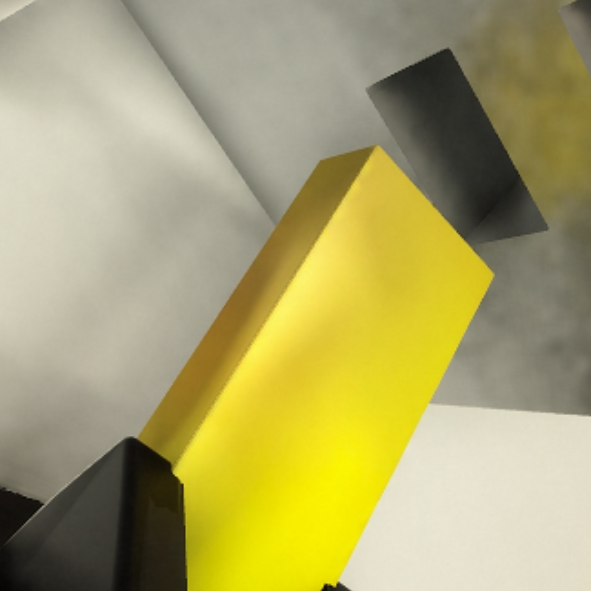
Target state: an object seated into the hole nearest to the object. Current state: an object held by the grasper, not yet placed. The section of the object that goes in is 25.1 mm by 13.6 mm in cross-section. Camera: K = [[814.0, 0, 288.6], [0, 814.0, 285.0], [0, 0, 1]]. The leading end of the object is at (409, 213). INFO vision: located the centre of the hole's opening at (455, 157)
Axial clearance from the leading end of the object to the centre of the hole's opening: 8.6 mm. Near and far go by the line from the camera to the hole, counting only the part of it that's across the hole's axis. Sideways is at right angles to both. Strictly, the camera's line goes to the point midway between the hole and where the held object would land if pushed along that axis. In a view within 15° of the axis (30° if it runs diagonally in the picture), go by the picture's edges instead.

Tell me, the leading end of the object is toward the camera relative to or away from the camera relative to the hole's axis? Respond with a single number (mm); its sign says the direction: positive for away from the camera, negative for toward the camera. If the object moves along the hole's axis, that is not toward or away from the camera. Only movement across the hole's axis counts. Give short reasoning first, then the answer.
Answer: Leading end at (409, 213), hole at (455, 157)
Gap along the axis ≈ 8.6 mm
Pushed straight in, it lands at (444, 175)
Its miss has a component of 20.9 px away from the camera
Scale that way ≈ 5.23 px/mm
Offset = 20.9 / 5.23 = 4.0 mm
So: 4.0

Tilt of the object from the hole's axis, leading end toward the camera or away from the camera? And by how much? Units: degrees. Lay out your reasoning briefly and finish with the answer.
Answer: If it were straight, the object would be seen about 52° from end-on
It's seen about 60° from end-on
Its rear end leans 60 - 52 = 8° away from the camera, so its leading end points toward the camera
So: 8° toward

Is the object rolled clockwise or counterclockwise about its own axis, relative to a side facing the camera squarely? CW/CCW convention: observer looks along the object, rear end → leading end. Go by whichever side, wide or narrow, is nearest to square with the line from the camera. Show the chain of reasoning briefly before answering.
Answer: Across its leading end, its midline runs from (347, 146) to (464, 273)
Square to the camera, that would run from (325, 165) to (493, 262)
So it's rolled about 32° clockwise
So: clockwise

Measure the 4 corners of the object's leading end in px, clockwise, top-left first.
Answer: (316, 155), (382, 137), (502, 271), (430, 275)

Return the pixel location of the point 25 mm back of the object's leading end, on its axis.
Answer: (314, 372)

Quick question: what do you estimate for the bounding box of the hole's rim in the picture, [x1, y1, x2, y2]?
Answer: [361, 47, 552, 247]

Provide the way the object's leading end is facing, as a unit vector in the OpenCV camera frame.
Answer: [0.50, -0.79, 0.36]

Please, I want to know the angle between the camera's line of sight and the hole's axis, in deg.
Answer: 47

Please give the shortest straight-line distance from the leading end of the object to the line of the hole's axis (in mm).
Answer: 4.0
